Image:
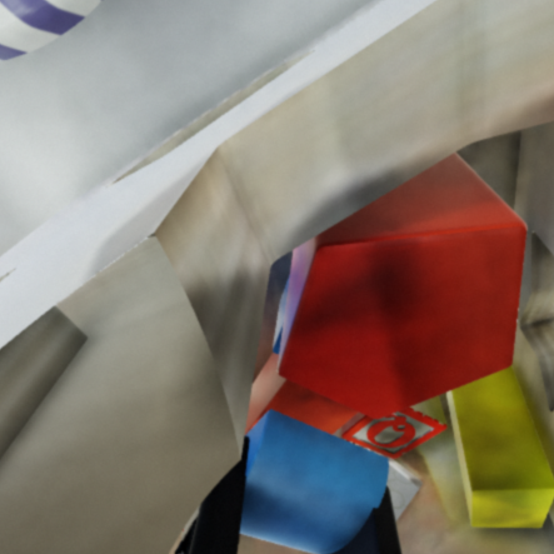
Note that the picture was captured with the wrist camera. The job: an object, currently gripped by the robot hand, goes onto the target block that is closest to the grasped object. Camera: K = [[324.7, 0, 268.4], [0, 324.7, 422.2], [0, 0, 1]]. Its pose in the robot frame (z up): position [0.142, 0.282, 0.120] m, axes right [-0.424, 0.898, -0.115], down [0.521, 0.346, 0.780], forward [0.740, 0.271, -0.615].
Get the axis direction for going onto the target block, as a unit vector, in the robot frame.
[0.00, 0.00, -1.00]
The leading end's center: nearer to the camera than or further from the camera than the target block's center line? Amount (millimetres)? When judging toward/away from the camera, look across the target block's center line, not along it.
nearer, 33 mm
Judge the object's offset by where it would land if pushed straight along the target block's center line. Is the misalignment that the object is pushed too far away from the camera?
No
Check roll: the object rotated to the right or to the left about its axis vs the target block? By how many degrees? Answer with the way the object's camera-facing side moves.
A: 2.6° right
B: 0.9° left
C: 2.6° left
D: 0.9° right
A
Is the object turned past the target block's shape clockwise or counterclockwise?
clockwise
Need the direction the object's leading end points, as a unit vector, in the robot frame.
[-0.06, -0.01, -1.00]
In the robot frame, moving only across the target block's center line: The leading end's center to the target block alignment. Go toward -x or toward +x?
+x
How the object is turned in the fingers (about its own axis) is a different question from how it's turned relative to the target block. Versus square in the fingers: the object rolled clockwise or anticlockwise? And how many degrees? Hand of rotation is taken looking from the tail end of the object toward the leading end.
clockwise, 4.2°
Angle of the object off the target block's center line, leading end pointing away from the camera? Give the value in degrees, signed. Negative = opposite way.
-3.6
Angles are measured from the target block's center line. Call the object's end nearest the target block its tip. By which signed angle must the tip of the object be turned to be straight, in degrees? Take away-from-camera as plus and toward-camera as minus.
+3.6°
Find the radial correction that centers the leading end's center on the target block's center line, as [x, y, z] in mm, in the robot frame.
[29.7, 14.3, 0.0]
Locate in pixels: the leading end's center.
[284, 470]
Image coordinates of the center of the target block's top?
[289, 433]
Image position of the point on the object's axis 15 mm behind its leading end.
[277, 528]
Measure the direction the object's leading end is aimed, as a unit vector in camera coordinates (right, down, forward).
[0.13, -0.82, 0.56]
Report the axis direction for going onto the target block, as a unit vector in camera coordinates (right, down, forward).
[0.11, -0.78, 0.61]
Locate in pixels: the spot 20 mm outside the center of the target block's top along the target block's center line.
[284, 477]
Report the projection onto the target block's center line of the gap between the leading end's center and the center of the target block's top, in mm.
36 mm
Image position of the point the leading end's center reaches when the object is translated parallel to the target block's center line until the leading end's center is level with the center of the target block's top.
[293, 373]
